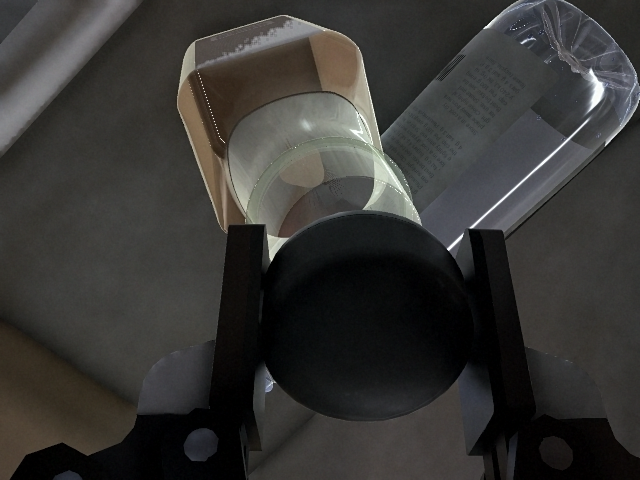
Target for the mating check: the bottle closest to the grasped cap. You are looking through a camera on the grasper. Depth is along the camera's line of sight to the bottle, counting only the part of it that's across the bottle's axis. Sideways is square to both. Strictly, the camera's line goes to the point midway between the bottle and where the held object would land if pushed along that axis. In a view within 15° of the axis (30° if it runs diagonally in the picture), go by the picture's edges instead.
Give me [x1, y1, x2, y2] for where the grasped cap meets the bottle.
[230, 140, 540, 450]
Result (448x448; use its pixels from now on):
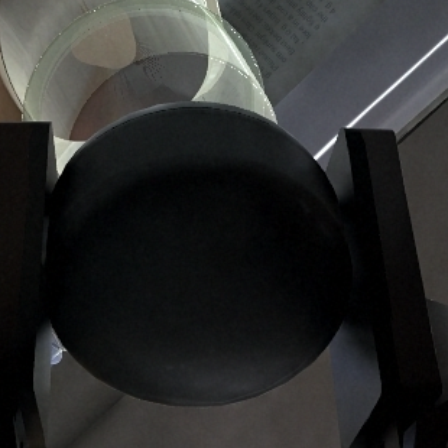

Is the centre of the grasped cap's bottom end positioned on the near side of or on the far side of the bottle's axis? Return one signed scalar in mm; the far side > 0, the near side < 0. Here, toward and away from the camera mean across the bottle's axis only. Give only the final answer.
8

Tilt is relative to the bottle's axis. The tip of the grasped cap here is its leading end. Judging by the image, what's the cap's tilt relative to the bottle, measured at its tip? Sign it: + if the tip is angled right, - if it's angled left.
11°
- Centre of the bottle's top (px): (175, 158)
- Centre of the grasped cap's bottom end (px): (190, 228)
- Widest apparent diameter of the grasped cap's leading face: 287 px
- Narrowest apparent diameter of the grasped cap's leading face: 240 px
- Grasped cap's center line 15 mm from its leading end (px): (197, 294)
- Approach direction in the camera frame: [-0.18, -0.38, 0.91]
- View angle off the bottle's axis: 27°
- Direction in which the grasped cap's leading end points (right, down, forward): [0.00, -0.46, 0.89]
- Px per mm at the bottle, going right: 7.1
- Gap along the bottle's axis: 5 mm
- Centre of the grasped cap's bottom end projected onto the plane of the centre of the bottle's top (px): (181, 211)
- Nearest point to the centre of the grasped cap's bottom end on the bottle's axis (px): (184, 174)
